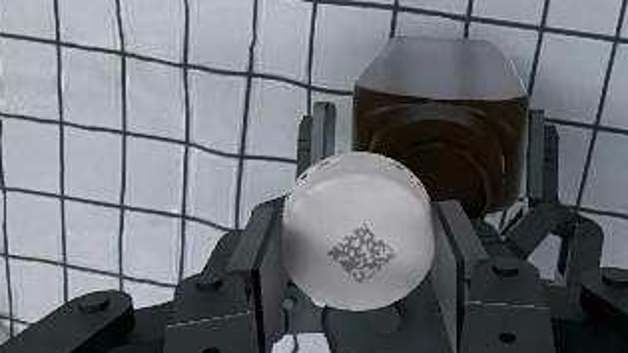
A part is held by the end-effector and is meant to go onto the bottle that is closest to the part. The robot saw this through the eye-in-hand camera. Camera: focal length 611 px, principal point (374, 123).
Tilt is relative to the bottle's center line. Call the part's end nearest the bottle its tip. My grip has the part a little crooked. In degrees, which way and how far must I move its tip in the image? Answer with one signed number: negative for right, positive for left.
-8.6°

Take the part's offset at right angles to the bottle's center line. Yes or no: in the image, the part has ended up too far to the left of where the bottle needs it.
Yes
